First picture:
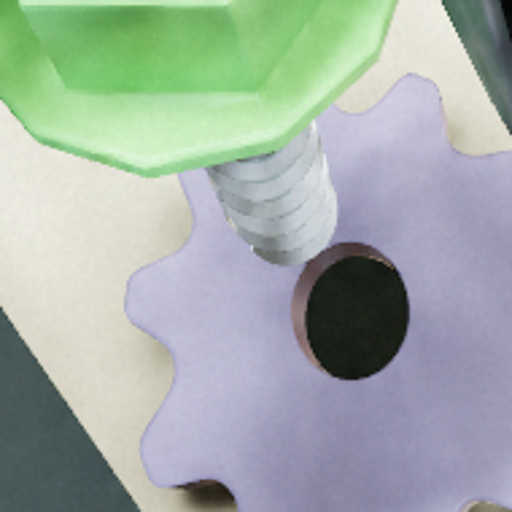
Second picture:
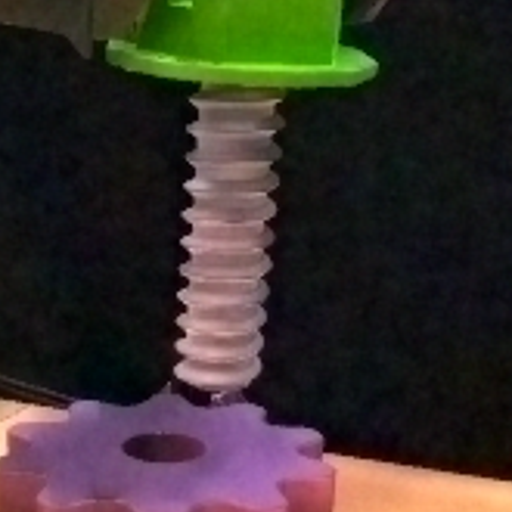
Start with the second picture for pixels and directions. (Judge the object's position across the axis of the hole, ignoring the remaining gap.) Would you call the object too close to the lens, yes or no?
Yes
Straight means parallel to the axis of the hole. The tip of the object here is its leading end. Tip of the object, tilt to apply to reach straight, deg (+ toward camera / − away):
12°
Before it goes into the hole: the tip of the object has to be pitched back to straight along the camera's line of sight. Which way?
Toward the lens
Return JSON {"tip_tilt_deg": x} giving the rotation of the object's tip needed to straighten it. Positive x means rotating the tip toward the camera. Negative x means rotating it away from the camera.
{"tip_tilt_deg": 12}
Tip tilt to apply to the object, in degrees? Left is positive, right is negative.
-2°
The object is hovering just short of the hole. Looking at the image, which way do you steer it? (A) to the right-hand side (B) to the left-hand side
B
